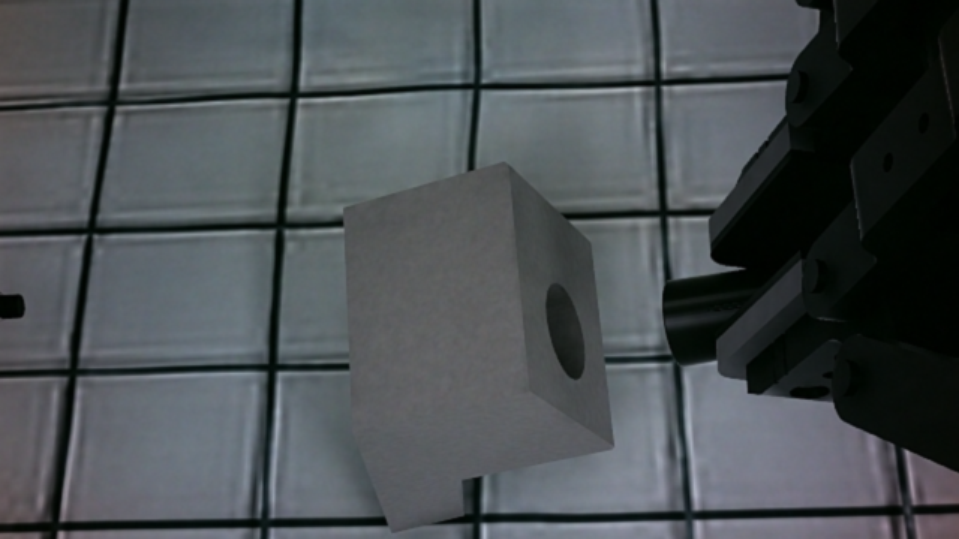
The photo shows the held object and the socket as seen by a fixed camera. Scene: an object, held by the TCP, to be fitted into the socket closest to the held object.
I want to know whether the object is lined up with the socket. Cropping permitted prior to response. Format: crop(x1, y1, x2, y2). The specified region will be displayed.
crop(490, 180, 810, 500)
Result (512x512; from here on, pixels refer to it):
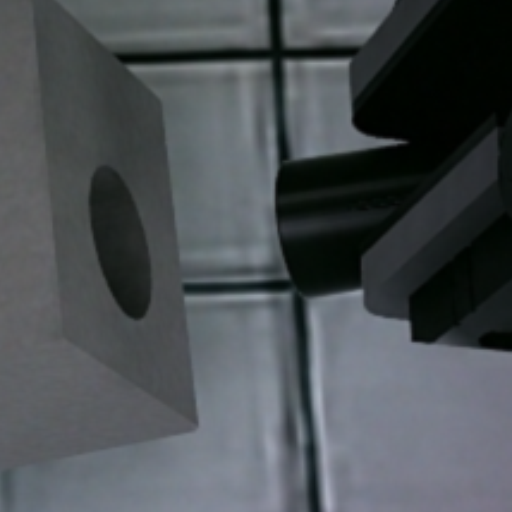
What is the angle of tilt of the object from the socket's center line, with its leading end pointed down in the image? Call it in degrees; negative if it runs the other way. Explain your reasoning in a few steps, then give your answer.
Leading end at (296, 230)
10 mm back along its center line: (382, 216)
If it were straight, that would be at (381, 210)
The difference has a component of 5.9 px down in the image
At about 9.0 px/mm, that's 5.9 / 9.0 = 0.7 mm
Its tail end leans asin(0.7 / 10) = 4° that way, so its leading end points up in the image
So: -4
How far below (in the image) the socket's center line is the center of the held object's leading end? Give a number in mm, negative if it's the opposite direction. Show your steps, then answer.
Leading end at (296, 230), socket at (121, 242)
Gap along the axis ≈ 21.9 mm
Pushed straight in, it lands at (117, 271)
Its miss has a component of 27.8 px down in the image
Scale that way ≈ 8.55 px/mm
Offset = 27.8 / 8.55 = 3.3 mm
So: 3.3
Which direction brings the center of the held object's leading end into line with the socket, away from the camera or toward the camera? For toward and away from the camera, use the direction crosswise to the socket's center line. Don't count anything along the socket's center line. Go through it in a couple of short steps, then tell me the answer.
Leading end at (296, 230), socket at (121, 242)
Gap along the axis ≈ 21.9 mm
Pushed straight in, it lands at (117, 271)
Its miss has a component of 10.4 px toward the camera
Scale that way ≈ 2.79 px/mm
Offset = 10.4 / 2.79 = 3.7 mm
So: away
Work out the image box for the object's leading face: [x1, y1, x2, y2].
[273, 161, 317, 299]
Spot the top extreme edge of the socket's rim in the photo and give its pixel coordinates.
(102, 164)
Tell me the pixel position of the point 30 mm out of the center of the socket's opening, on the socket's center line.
(365, 184)
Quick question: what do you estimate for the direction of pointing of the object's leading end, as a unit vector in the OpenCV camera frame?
[-0.91, 0.17, 0.38]
